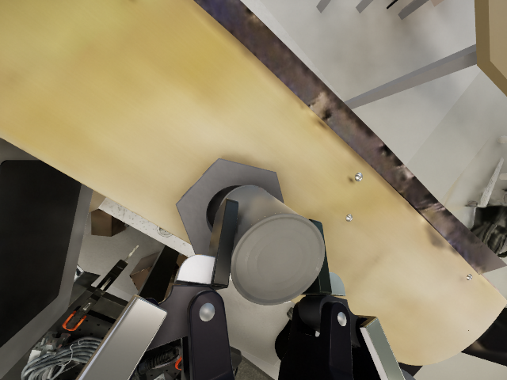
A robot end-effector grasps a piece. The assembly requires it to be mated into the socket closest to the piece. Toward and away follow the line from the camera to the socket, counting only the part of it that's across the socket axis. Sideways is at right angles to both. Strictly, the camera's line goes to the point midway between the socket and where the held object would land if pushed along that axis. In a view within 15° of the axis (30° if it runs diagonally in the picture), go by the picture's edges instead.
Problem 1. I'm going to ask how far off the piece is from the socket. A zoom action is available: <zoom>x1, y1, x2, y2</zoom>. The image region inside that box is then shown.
<zoom>170, 140, 330, 300</zoom>
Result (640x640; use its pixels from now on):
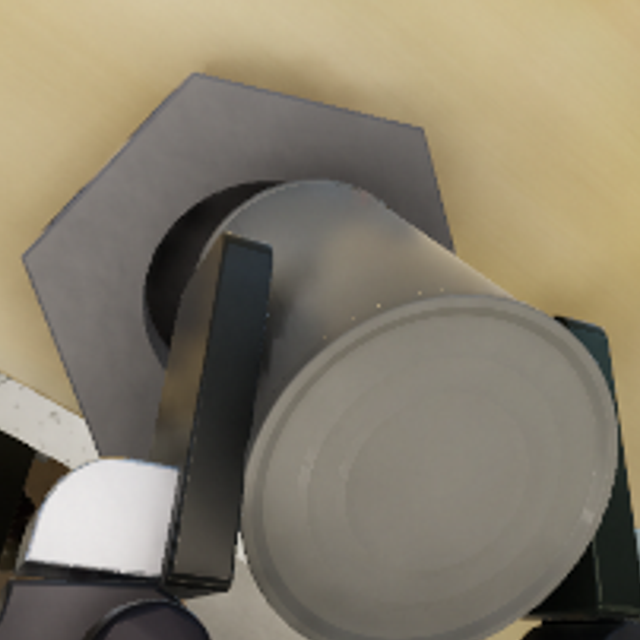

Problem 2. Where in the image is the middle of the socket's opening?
[267, 300]

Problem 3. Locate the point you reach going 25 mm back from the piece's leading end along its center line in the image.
[347, 348]

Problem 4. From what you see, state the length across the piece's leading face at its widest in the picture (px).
235

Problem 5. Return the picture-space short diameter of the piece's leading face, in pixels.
215

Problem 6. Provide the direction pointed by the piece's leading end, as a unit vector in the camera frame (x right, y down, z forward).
[-0.25, -0.21, 0.94]

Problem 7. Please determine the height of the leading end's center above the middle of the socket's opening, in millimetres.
3.6

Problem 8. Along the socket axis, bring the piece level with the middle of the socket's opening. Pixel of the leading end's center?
[306, 288]

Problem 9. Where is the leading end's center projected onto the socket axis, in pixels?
[269, 306]

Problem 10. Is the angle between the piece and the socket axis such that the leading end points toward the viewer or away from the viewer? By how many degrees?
4° toward

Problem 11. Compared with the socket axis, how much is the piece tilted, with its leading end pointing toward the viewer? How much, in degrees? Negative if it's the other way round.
+4

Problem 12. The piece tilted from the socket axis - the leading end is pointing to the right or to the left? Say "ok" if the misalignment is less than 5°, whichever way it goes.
ok
